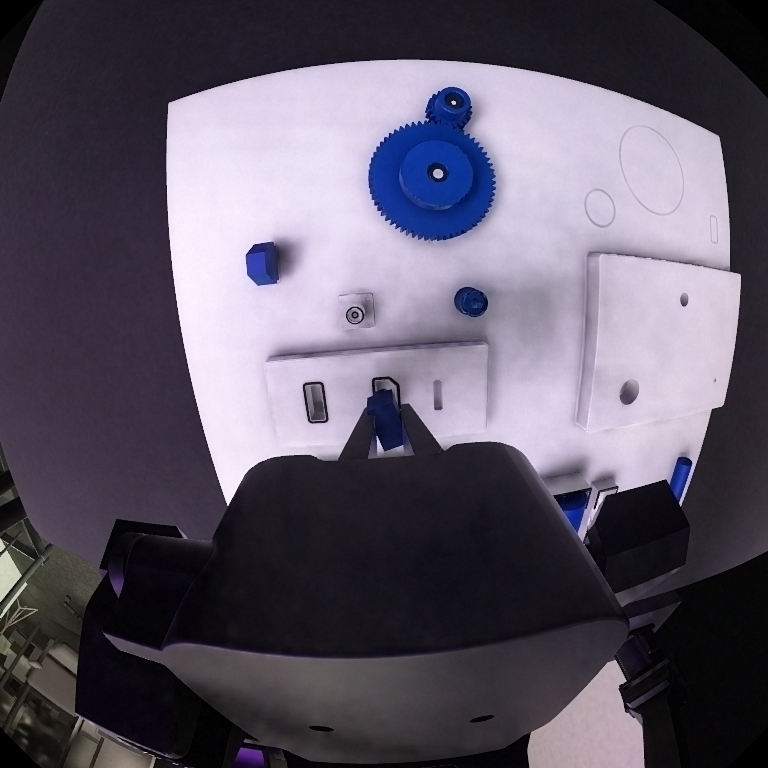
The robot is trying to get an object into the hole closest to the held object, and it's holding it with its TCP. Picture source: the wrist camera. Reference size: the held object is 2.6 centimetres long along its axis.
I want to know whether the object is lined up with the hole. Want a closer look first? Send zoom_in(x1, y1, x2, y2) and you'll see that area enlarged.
zoom_in(340, 350, 440, 450)
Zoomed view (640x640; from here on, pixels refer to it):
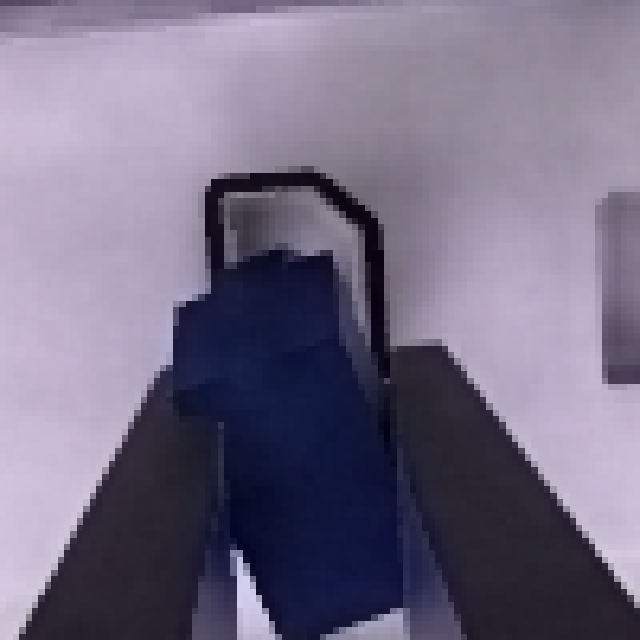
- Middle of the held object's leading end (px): [298, 346]
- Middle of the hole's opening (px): [299, 304]
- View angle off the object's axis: 23°
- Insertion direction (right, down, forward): [-0.03, -0.32, 0.95]
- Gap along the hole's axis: 7 mm
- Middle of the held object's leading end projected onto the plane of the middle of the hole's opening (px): [295, 315]

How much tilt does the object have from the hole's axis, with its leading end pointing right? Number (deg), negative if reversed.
1
